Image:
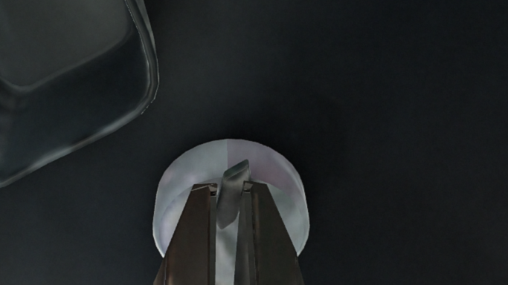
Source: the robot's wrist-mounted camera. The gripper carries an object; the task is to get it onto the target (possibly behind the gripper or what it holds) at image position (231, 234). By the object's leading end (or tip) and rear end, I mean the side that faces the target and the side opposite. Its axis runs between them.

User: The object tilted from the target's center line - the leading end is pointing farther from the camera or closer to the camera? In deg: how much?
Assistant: Closer, 4.1°

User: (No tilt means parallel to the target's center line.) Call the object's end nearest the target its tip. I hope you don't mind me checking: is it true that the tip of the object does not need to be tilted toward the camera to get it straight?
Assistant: Yes

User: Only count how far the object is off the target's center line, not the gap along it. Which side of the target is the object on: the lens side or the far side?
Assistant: the lens side

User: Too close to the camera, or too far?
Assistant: Too close.

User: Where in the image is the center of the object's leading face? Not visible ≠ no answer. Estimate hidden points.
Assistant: (231, 192)

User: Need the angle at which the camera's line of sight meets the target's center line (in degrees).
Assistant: 41.7°

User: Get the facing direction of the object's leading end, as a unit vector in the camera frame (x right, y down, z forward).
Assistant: [-0.06, -0.59, 0.81]

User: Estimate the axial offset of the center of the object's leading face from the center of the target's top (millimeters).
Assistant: 6 mm

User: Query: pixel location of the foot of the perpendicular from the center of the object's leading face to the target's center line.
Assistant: (232, 252)

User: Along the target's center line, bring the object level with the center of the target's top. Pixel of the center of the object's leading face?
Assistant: (231, 175)

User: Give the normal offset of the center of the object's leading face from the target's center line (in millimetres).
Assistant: 17 mm
